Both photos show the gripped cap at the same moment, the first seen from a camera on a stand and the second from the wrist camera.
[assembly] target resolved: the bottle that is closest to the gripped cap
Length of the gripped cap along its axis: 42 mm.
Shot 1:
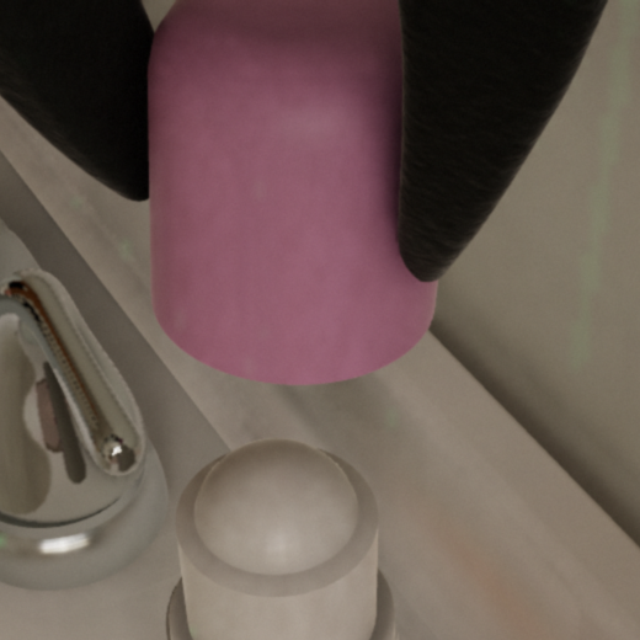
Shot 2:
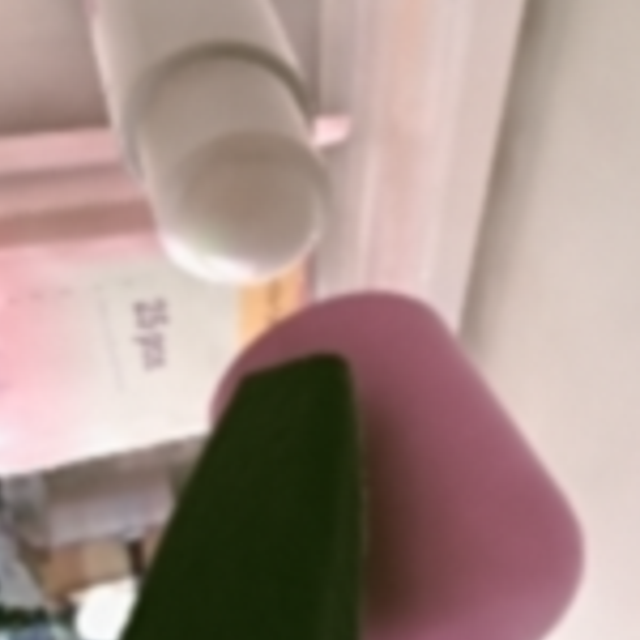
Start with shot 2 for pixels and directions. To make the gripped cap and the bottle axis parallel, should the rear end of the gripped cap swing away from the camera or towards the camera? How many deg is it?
away, 0.9°

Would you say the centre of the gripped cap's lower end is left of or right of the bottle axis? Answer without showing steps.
right

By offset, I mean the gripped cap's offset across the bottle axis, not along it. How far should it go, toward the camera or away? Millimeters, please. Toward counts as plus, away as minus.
+1.5 mm

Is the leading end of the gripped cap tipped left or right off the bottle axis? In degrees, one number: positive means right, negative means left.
-6.2

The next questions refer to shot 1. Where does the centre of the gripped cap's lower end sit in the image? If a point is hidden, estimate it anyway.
[292, 295]

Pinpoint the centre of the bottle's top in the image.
[273, 465]

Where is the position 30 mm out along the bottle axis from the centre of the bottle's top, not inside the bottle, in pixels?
[265, 311]

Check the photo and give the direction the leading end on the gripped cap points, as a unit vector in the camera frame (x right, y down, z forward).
[0.02, 0.73, 0.68]

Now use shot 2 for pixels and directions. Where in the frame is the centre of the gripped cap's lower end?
[335, 396]

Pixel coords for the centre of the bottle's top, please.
[261, 254]

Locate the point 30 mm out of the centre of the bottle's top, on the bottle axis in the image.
[307, 389]

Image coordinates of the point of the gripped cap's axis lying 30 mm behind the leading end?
[428, 568]

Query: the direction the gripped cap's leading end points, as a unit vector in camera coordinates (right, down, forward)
[-0.37, -0.70, 0.61]

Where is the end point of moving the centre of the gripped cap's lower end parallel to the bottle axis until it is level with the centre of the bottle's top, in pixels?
[283, 254]

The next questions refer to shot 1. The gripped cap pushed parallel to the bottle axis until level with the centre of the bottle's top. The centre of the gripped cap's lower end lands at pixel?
[298, 458]

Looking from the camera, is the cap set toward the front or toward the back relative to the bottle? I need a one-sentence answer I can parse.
It is set toward the back.
